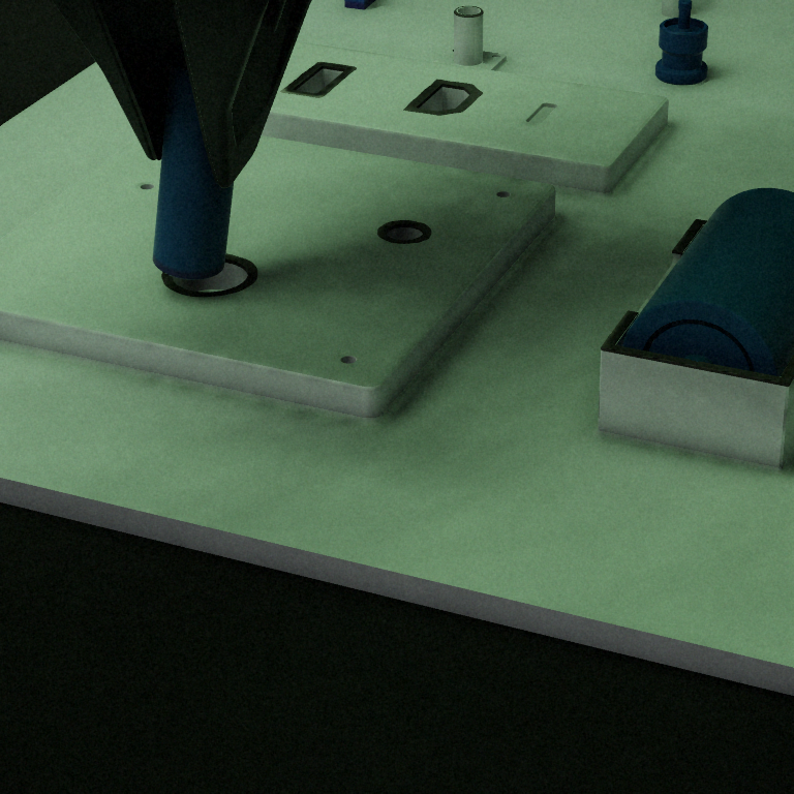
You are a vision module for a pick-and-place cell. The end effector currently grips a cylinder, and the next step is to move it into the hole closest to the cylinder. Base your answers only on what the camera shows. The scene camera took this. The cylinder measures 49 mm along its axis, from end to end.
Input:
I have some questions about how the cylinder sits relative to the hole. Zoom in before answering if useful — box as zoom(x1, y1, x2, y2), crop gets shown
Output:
zoom(30, 110, 300, 380)
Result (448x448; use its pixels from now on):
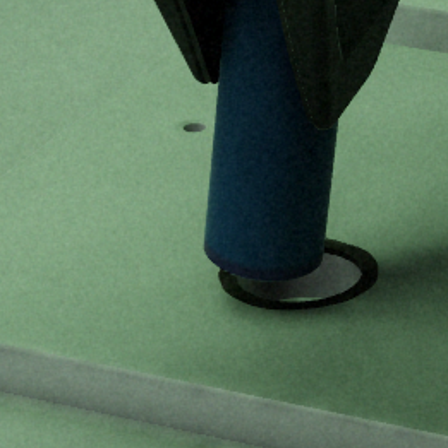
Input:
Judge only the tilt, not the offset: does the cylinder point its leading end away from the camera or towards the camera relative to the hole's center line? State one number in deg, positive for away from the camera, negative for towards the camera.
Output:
4
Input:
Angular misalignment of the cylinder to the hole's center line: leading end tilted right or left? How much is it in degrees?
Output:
left, 8 degrees
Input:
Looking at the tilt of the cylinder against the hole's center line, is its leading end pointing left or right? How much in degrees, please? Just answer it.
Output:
left, 8 degrees
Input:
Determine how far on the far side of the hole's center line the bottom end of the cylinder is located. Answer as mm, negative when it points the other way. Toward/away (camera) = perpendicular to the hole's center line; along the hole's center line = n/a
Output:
-6
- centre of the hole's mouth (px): x=299, y=273
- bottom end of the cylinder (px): x=263, y=253
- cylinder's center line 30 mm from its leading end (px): x=283, y=54
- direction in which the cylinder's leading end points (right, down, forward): [-0.14, 0.83, 0.54]
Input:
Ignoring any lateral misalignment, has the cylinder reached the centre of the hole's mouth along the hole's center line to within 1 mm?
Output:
no
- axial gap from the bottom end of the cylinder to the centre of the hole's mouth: 6 mm
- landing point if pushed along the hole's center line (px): x=265, y=295
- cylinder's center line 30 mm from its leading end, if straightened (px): x=250, y=47
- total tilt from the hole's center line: 9 degrees
